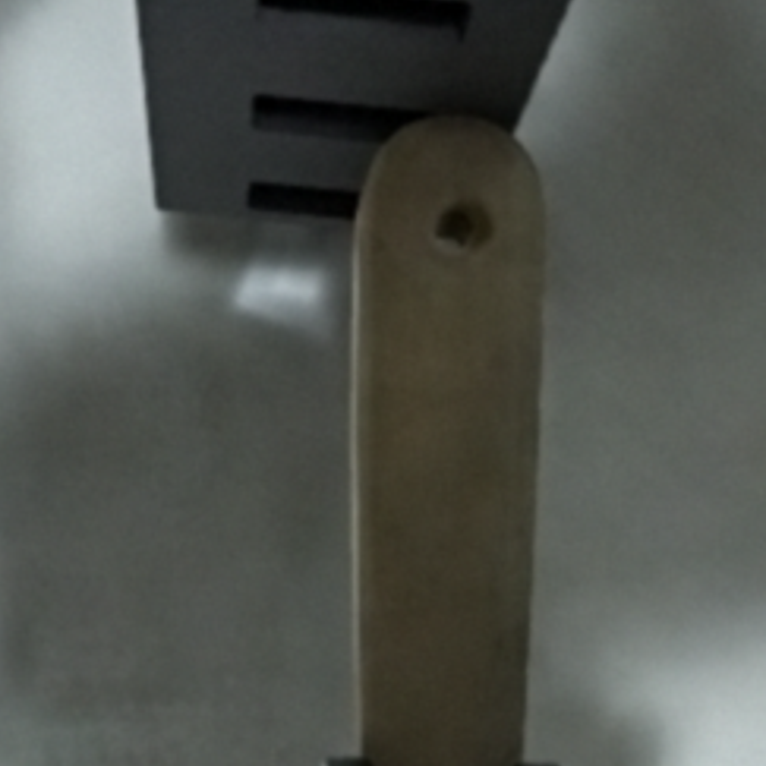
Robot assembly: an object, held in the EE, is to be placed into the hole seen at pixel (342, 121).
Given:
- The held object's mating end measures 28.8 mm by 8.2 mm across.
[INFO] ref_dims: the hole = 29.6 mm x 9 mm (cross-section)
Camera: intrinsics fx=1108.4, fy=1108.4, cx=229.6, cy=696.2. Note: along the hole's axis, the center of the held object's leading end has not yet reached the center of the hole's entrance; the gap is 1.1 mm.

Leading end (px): [451, 127]
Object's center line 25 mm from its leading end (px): [448, 283]
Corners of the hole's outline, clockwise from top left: [251, 93], [440, 112], [429, 148], [249, 130]
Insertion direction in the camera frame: [0.10, -0.99, 0.12]
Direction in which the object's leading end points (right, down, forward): [0.03, -1.00, 0.05]
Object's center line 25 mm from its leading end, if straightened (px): [438, 277]
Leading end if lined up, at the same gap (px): [342, 128]
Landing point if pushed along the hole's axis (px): [451, 120]
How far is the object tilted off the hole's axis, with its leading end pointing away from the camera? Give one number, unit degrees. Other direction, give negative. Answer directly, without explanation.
-4
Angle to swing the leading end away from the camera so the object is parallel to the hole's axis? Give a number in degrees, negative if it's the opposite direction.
4
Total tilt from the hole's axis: 6°
